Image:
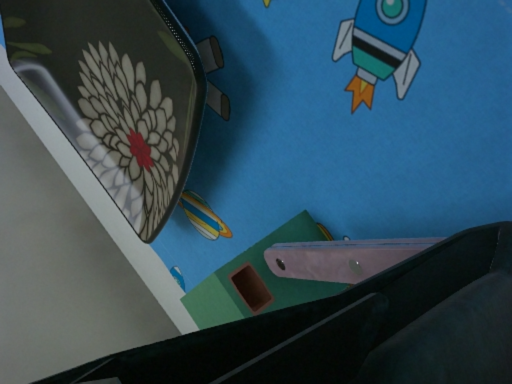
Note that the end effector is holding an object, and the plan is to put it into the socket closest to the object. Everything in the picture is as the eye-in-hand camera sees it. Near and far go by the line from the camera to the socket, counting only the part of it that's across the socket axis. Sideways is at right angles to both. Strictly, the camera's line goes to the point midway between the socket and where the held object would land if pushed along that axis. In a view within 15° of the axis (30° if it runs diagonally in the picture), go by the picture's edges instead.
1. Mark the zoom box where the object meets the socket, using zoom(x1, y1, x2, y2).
zoom(190, 200, 350, 360)
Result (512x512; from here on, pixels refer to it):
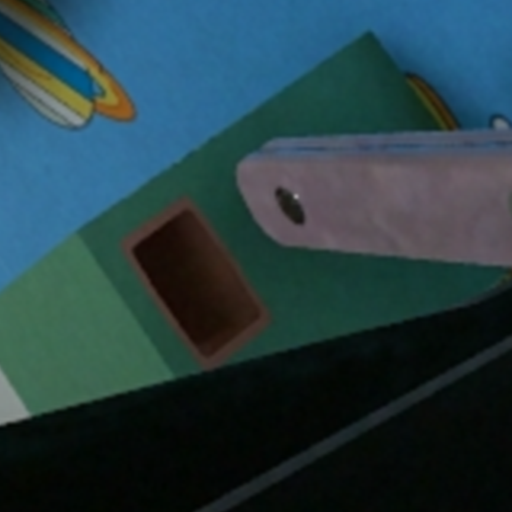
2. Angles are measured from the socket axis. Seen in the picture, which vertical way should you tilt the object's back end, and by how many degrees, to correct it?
Up, 16°
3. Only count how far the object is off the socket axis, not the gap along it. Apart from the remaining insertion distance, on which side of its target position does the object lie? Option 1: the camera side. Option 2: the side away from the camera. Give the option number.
2
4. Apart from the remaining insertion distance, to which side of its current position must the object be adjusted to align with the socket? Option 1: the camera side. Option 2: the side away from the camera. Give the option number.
1
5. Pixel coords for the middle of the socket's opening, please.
(196,282)
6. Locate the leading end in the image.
(262,191)
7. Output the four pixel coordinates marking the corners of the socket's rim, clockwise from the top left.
(127,249), (189,205), (264,313), (204,362)
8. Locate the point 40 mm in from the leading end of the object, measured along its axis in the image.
(443,195)
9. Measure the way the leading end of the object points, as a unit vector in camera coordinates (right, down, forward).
[-0.45, 0.12, 0.89]
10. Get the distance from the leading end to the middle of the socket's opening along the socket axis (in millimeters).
8.9 mm
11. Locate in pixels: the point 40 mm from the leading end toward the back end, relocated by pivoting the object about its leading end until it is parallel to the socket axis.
(416,92)
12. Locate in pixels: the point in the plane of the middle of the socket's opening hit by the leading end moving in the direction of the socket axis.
(235,209)
